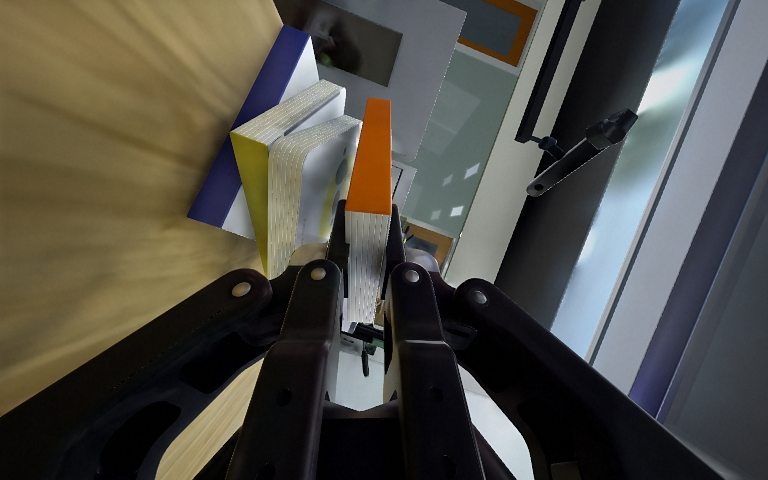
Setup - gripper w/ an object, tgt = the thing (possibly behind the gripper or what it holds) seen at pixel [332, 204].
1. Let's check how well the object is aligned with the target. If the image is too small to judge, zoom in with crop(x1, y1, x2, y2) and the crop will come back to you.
crop(190, 40, 600, 450)
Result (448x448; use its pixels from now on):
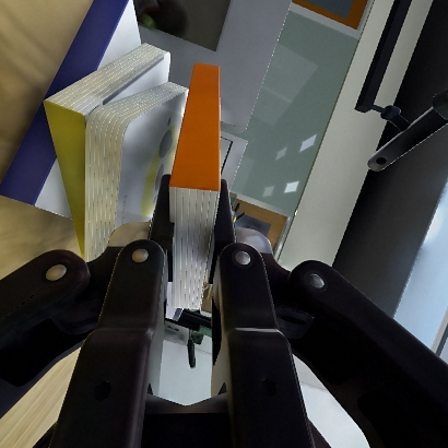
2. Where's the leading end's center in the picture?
(181, 187)
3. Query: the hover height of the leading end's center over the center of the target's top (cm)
1.67
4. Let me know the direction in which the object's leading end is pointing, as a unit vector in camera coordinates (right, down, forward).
[-0.99, -0.08, -0.06]
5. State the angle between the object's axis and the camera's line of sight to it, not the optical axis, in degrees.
86
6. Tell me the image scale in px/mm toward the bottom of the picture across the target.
1.7
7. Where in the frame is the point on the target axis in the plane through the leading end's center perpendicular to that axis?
(183, 189)
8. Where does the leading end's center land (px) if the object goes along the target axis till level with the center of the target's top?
(151, 176)
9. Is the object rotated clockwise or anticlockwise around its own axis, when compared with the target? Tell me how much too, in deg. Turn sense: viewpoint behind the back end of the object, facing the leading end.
12° anticlockwise
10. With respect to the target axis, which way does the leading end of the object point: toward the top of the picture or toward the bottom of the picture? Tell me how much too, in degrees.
14° down
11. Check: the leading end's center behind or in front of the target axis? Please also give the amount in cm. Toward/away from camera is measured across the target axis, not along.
Hard to tell from this view: somewhere between 2.20 cm in front and 0.90 cm in front. I'd look again from closer, or from another side.
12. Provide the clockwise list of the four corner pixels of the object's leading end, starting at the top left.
(192, 62), (187, 188), (171, 311), (163, 183)
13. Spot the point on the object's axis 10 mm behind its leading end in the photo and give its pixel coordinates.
(200, 188)
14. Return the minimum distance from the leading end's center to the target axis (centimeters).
1.19
